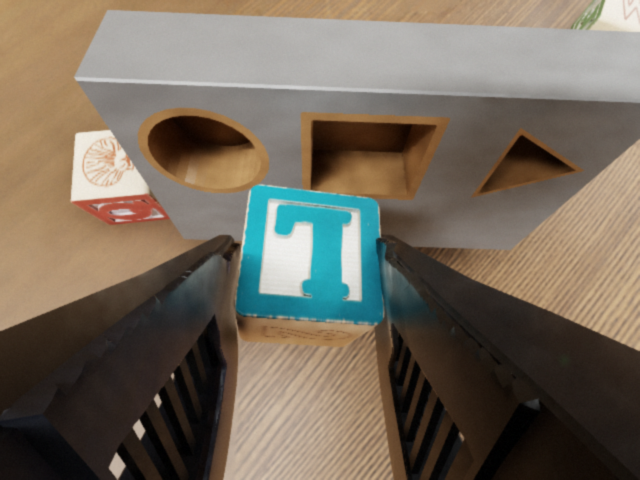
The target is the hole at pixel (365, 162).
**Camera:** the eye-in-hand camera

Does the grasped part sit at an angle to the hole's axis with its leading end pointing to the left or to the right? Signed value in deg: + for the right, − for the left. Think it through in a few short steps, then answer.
Leading end at [307, 220]
30 mm back along its center line: [301, 333]
If it were straight, that would be at [302, 332]
The difference has a component of 0.9 px to the left
At about 4.3 px/mm, that's 0.9 / 4.3 = 0.2 mm
Its tail end leans asin(0.2 / 30) = 0° that way
Answer: 0

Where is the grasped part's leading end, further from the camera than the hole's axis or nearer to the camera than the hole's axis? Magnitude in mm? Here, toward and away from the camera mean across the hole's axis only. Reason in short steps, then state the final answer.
Leading end at [307, 220], hole at [365, 162]
Gap along the axis ≈ 19.1 mm
Pushed straight in, it lands at [310, 164]
Its miss has a component of 0.7 px further from the camera
Scale that way ≈ 2.22 px/mm
Offset = 0.7 / 2.22 = 0.3 mm
Answer: further, 0.3 mm

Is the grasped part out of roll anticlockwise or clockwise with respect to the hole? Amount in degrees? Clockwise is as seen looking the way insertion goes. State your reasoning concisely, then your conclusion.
Across its leading end, its midline runs from [251, 214] to [361, 225]
Matched to the hole, that would run from [252, 218] to [362, 222]
So it's rolled about 8° clockwise
Answer: clockwise, 8°

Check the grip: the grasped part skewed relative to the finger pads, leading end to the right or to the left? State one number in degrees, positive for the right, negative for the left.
2

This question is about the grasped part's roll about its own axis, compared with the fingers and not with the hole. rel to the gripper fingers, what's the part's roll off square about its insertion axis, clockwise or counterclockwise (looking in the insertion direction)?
clockwise

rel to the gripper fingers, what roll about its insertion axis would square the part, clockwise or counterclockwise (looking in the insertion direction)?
counterclockwise

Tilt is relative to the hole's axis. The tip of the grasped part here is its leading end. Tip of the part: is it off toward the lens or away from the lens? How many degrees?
Toward the lens, 2°

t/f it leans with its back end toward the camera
false
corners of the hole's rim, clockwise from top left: [310, 120], [437, 124], [407, 195], [310, 192]
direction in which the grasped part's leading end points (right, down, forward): [0.03, -0.90, 0.43]
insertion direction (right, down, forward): [0.02, -0.89, 0.46]
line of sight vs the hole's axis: 51°
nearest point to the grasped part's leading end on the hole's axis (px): [368, 219]
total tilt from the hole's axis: 2°
